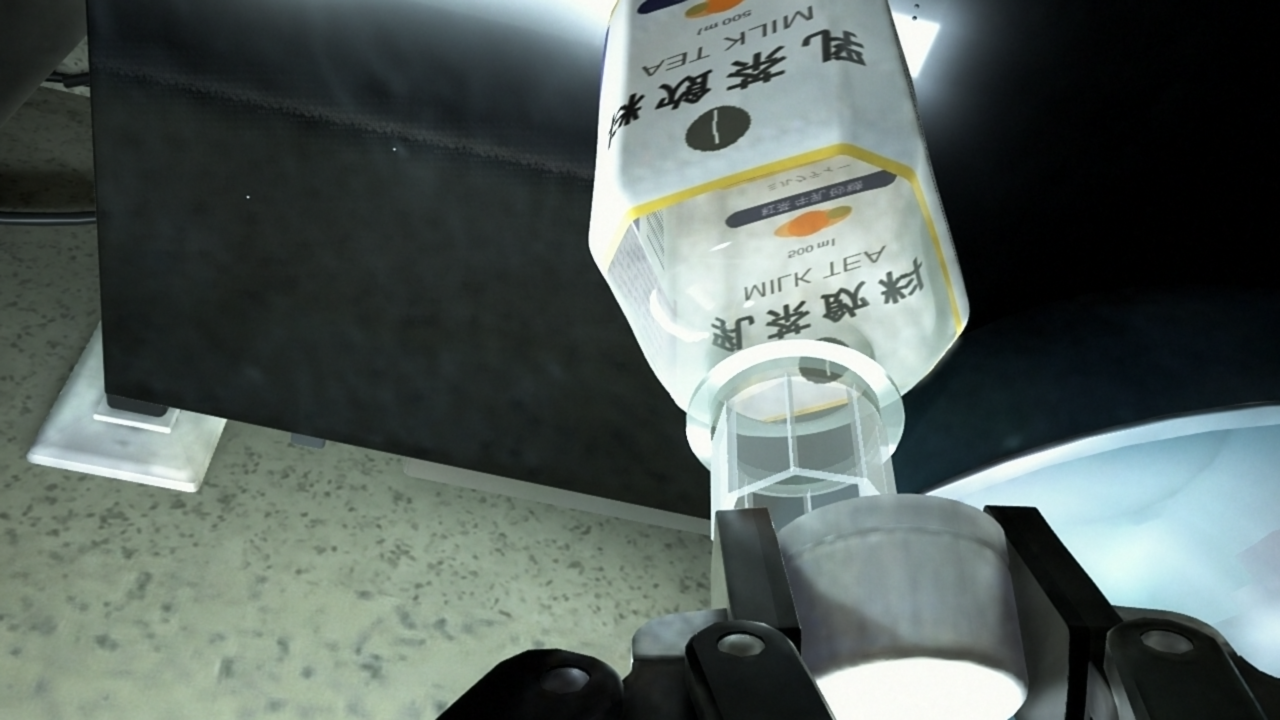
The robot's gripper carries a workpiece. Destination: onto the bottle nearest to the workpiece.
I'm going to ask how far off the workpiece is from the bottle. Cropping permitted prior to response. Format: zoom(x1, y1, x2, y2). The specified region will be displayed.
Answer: zoom(620, 150, 1190, 720)
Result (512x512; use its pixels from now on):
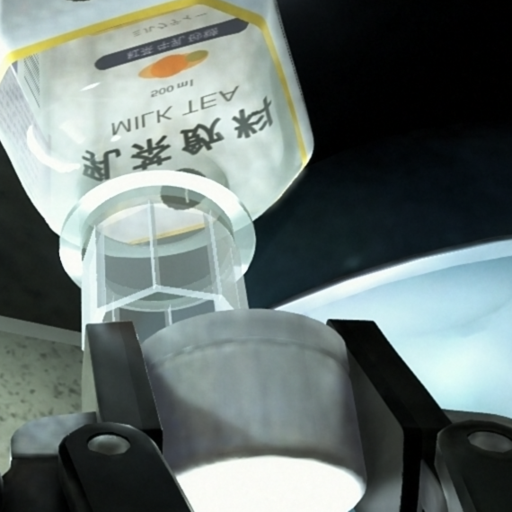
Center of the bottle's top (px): (166, 341)
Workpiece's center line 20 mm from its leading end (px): (252, 488)
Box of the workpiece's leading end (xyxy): [130, 307, 345, 401]
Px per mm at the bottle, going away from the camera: 4.0
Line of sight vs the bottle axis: 51 deg
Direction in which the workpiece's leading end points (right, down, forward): [0.01, -0.82, 0.58]
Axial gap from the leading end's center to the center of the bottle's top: 6.4 mm
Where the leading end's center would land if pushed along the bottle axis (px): (232, 325)
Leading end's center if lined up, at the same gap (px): (169, 374)

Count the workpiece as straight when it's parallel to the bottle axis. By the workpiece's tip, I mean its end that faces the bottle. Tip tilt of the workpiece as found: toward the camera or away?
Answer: As found, the tip is tilted 12° toward the camera.

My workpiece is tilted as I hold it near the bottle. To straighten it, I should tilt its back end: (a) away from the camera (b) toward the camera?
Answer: b

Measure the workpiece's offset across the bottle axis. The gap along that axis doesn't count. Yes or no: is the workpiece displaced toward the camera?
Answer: Yes

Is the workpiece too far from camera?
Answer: No

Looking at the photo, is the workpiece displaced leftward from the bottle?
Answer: No

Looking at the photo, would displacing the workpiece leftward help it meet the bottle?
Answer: Yes
